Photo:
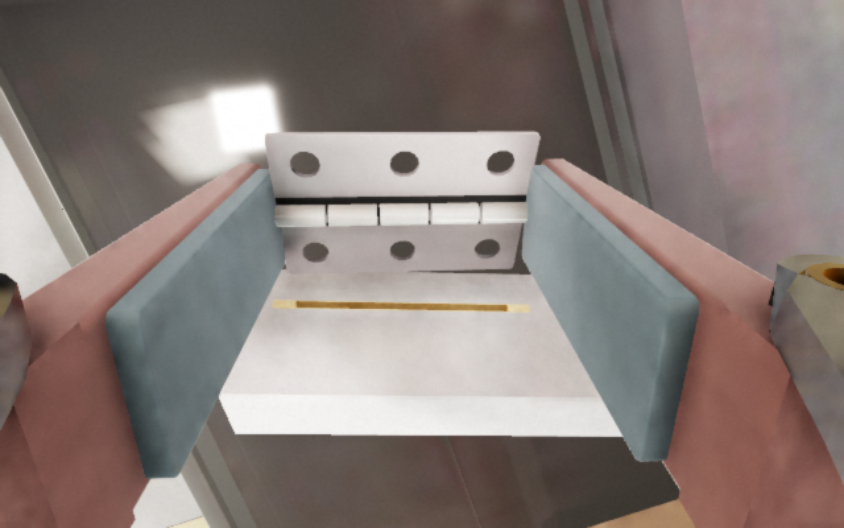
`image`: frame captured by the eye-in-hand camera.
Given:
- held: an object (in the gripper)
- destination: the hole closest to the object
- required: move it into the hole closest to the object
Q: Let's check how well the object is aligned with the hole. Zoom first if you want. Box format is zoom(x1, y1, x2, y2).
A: zoom(250, 70, 690, 510)
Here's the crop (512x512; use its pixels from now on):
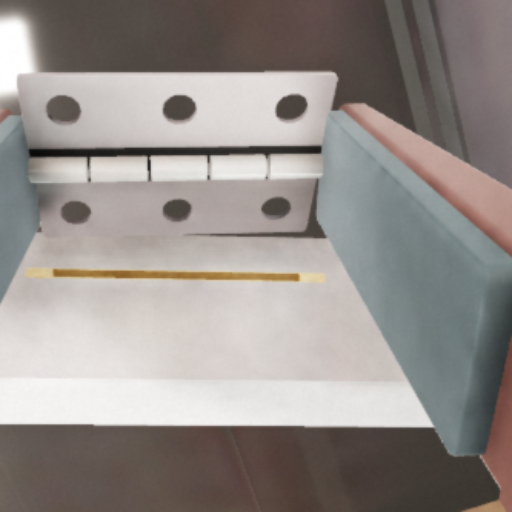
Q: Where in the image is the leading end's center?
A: (176, 232)
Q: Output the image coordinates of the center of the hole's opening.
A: (176, 275)
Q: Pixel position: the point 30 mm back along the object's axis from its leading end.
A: (179, 91)
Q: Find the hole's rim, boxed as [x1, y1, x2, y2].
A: [51, 269, 300, 281]
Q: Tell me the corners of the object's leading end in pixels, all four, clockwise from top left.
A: (43, 234), (304, 227), (305, 232), (42, 238)
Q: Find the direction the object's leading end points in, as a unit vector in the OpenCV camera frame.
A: [-0.04, 0.74, 0.67]
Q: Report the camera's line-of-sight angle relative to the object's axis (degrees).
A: 47°
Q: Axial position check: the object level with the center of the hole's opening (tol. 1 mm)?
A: no
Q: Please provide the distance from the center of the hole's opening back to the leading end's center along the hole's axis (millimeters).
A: 12.3 mm
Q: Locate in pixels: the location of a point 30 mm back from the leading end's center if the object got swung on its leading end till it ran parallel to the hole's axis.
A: (180, 99)
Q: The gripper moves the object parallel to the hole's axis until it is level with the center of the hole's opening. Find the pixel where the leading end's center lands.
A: (175, 274)
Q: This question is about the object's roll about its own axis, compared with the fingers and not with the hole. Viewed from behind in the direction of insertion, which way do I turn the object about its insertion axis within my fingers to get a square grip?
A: Clockwise
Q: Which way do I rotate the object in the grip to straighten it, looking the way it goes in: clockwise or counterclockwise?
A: clockwise
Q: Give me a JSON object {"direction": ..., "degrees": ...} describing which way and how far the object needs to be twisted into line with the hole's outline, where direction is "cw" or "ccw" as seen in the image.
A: {"direction": "cw", "degrees": 4}
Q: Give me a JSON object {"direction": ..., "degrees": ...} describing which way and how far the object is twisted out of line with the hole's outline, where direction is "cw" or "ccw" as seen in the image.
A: {"direction": "ccw", "degrees": 4}
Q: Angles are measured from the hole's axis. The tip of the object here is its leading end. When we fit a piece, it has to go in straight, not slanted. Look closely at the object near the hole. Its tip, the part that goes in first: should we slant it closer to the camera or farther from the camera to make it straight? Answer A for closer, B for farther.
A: B
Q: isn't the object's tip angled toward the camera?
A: yes
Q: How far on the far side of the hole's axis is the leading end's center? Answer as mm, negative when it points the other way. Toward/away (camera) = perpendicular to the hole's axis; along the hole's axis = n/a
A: 0.2
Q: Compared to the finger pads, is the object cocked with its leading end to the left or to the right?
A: left
